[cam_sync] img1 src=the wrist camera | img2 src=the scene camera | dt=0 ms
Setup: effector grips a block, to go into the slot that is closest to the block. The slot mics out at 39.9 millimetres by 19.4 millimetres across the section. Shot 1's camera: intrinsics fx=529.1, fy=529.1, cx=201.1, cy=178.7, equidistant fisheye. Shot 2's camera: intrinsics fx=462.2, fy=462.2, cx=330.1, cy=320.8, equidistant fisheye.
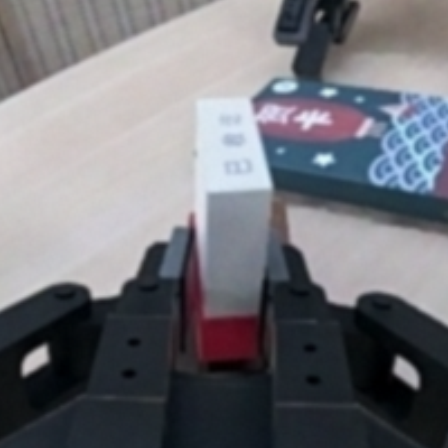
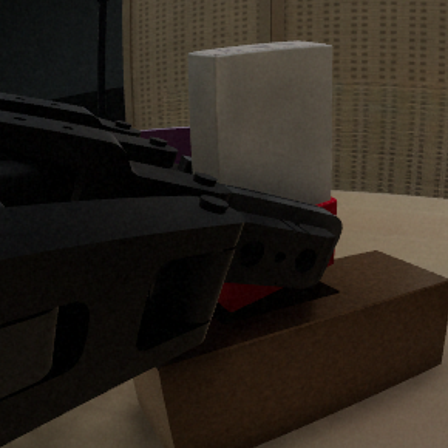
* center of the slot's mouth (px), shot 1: (230, 320)
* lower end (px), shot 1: (223, 306)
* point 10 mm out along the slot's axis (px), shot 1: (225, 300)
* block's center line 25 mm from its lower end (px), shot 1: (226, 255)
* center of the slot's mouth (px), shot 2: (269, 296)
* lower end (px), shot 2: (268, 273)
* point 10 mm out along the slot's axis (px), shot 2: (268, 265)
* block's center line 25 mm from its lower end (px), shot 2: (265, 196)
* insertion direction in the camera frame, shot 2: [-0.02, 0.90, 0.44]
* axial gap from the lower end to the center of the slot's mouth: 7 mm
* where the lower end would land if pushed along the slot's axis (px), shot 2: (268, 295)
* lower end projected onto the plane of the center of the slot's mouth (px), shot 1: (227, 320)

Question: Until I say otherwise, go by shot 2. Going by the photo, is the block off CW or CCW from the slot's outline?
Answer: It's off 6° CCW.

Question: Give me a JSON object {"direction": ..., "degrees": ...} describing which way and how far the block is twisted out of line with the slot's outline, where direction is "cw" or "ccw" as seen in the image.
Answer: {"direction": "ccw", "degrees": 6}

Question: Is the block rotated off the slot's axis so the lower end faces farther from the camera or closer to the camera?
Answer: farther

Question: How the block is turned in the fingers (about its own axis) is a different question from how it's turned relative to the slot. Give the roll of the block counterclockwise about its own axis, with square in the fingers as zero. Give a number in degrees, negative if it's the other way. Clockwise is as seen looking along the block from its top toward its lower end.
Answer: 7
